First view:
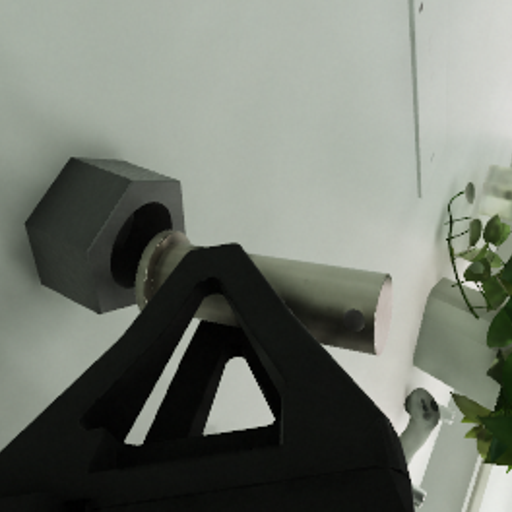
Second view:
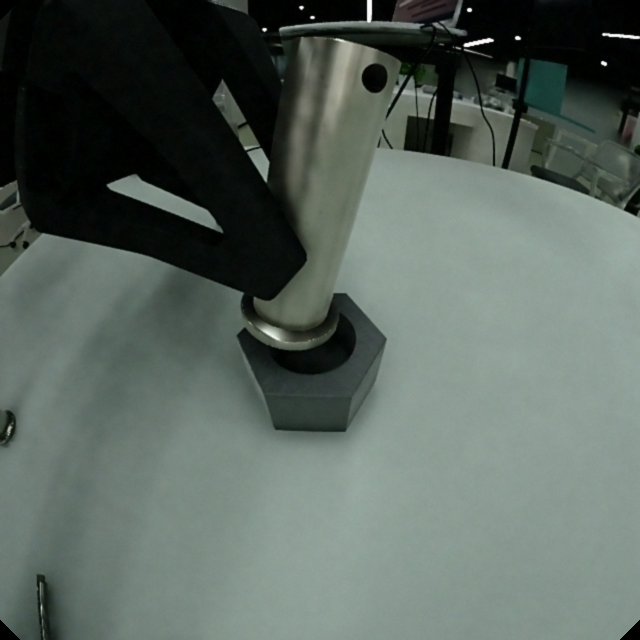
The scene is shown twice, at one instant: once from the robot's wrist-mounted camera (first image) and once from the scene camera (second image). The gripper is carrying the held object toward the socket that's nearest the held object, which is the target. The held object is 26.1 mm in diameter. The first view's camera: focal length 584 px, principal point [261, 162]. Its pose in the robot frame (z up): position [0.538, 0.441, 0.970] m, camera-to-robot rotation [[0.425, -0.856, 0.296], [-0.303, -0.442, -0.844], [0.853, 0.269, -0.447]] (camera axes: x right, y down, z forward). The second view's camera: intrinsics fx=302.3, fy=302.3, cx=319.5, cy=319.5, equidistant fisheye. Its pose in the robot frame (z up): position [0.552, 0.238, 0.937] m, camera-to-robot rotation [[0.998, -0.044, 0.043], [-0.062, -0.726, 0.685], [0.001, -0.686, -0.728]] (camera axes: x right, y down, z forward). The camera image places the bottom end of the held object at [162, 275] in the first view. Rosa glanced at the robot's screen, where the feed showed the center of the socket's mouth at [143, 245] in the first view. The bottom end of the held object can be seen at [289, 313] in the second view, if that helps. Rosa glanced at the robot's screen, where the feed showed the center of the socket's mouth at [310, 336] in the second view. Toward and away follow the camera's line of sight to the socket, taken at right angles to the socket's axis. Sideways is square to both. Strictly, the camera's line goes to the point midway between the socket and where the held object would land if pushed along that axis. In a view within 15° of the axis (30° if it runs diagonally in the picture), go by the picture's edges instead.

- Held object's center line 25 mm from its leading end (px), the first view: [240, 289]
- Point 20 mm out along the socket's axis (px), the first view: [197, 268]
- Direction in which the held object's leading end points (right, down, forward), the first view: [-0.91, -0.07, 0.41]
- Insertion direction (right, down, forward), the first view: [-0.85, -0.27, 0.45]
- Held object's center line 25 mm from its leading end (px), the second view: [305, 230]
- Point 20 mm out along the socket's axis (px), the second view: [309, 283]
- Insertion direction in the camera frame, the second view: [0.00, 0.69, 0.73]
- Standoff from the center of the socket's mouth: 10.3 mm
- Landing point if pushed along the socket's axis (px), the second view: [291, 338]
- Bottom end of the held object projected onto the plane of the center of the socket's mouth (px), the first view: [134, 262]
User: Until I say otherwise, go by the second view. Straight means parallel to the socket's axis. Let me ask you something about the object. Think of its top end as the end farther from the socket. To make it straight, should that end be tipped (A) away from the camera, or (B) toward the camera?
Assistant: B
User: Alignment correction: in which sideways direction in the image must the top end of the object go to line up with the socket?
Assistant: Left
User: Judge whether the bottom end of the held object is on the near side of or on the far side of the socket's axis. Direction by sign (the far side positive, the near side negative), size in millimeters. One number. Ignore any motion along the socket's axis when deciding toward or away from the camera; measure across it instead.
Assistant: -0.4
